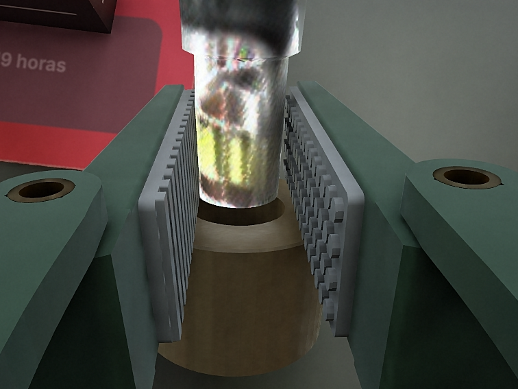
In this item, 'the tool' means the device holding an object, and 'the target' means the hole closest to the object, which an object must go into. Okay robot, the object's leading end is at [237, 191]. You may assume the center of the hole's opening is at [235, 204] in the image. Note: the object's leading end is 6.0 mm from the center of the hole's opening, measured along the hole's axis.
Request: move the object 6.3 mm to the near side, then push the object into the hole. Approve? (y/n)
No. That move goes the wrong way. Move the object 6.3 mm to the far side. Then guide it straight in.
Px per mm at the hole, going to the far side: 1.4
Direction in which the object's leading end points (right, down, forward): [-0.03, 0.87, 0.50]
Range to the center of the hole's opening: 12.9 cm
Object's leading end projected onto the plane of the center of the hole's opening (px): [236, 213]
